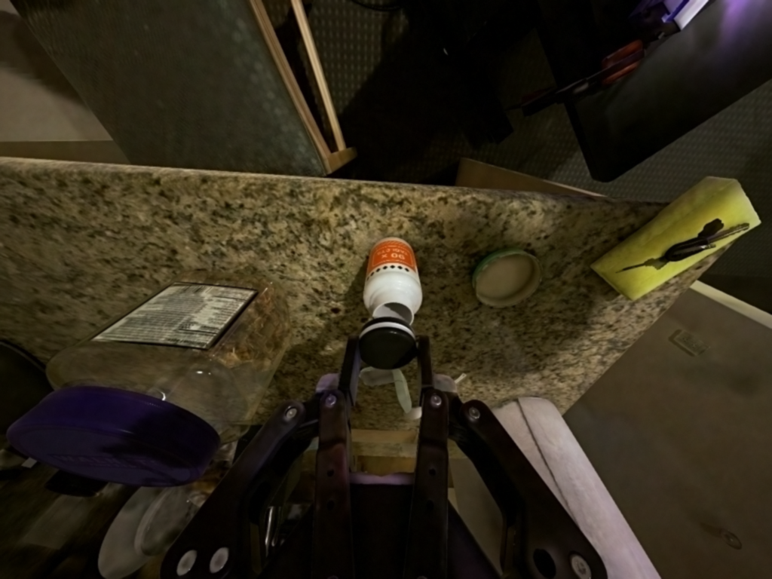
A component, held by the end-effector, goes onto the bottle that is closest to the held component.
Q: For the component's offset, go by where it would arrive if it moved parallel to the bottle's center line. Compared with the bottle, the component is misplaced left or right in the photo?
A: Left
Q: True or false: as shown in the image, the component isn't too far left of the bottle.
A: False
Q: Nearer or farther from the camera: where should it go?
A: nearer
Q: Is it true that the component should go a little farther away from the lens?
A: No
